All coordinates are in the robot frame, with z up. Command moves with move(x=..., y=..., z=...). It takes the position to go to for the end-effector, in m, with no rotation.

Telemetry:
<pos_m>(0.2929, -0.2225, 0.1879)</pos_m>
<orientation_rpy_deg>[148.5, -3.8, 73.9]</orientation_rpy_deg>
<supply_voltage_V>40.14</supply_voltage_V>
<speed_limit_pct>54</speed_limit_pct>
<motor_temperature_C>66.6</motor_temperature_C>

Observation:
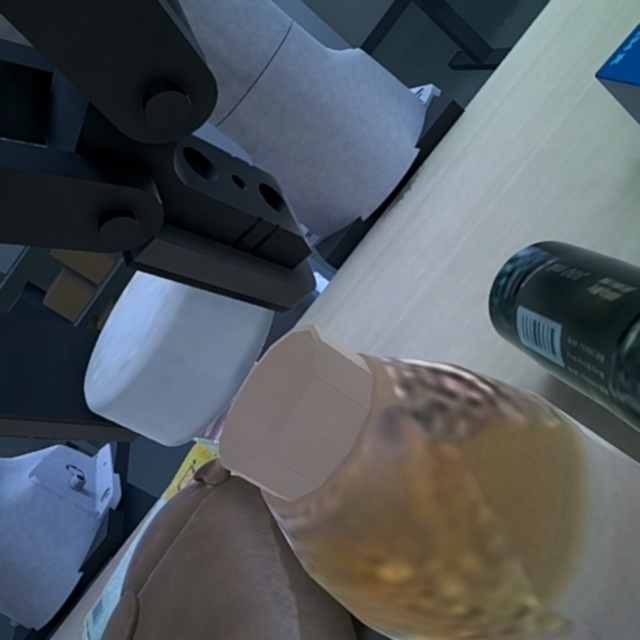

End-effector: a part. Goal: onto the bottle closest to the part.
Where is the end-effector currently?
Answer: (0.2929, -0.2225, 0.1879)
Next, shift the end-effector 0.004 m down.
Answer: move(x=0.2929, y=-0.2225, z=0.1839)
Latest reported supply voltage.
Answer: 40.14 V
